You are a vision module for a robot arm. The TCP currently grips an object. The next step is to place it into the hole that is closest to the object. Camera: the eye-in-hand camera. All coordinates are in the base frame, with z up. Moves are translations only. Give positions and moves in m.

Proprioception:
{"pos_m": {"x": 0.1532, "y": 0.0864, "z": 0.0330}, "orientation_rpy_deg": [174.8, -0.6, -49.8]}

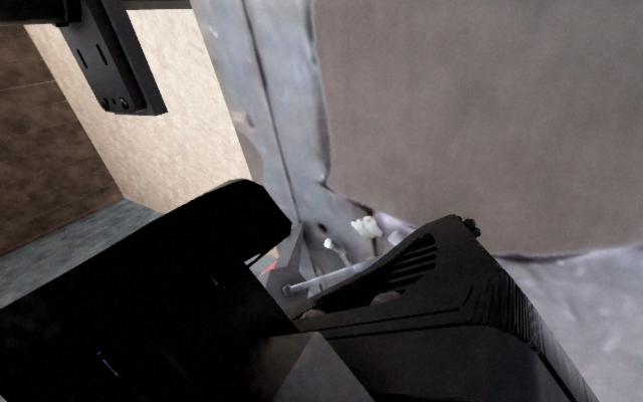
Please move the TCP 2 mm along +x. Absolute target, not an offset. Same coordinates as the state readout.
{"x": 0.1552, "y": 0.0864, "z": 0.0330}

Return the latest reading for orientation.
[174.8, -0.6, -49.8]
